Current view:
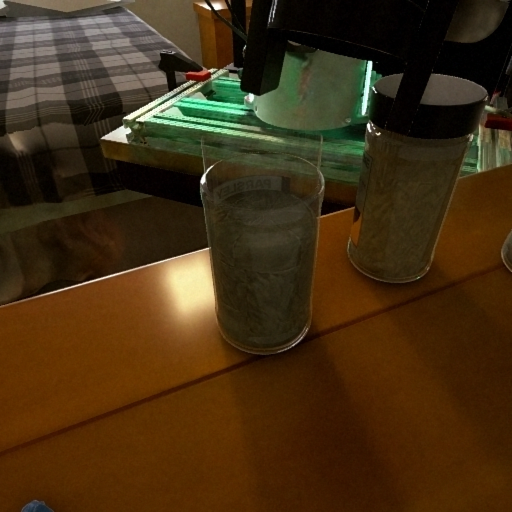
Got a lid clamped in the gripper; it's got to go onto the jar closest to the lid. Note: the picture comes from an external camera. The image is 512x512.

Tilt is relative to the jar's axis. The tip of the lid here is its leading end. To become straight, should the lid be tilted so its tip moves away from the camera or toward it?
It should be tilted so its tip moves away from the camera.
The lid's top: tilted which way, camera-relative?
Away from the camera.
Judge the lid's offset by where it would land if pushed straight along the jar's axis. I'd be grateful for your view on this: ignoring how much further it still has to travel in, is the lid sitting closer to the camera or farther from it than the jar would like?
farther
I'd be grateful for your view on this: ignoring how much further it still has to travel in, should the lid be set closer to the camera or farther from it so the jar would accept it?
closer
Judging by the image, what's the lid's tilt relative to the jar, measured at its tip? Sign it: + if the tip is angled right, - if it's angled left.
-12°
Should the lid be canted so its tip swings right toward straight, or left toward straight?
Right
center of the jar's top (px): (262, 176)
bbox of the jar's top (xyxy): [200, 149, 324, 210]
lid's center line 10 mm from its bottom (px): (348, 10)
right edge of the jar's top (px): (325, 178)
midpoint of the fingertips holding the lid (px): (324, 112)
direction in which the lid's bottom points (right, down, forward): [-0.22, 0.89, 0.40]
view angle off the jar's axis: 62°
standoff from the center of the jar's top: 39 mm
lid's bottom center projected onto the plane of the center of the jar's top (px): (326, 165)
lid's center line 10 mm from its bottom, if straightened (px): (341, 9)
